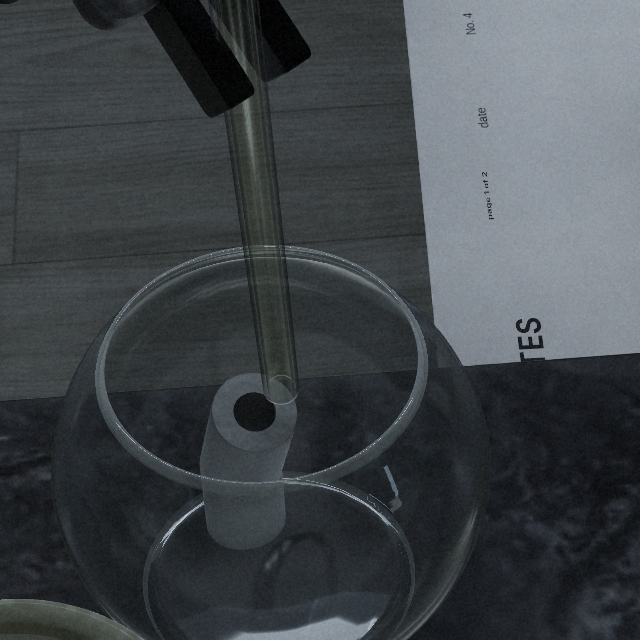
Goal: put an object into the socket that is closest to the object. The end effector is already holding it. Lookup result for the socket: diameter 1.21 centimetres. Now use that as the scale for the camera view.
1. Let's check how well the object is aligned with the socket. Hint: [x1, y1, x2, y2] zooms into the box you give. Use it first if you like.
[170, 270, 330, 430]
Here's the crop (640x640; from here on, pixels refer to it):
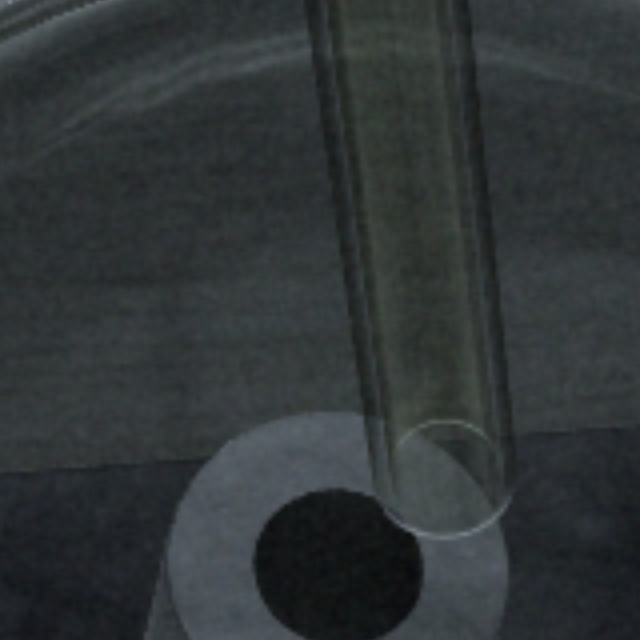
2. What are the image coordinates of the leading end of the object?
[445, 474]
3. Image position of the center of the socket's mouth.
[338, 567]
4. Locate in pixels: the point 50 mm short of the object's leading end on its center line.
[406, 157]
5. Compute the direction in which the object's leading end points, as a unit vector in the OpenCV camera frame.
[0.04, 0.44, 0.90]
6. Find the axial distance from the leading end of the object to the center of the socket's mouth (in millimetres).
9 mm
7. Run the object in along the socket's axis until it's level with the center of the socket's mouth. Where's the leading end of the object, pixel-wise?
[430, 524]
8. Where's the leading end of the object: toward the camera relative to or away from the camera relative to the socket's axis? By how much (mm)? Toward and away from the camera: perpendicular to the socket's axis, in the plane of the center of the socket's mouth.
away, 5 mm
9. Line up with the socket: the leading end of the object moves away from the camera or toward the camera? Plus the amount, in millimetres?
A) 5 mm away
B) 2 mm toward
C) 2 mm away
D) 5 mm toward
D
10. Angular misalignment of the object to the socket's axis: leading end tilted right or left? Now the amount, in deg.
right, 9°
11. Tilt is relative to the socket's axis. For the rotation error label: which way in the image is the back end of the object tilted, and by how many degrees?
Left, 9°
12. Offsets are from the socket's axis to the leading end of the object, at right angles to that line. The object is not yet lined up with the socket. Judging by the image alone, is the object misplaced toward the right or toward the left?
Toward the right
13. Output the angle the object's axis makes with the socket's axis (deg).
10°
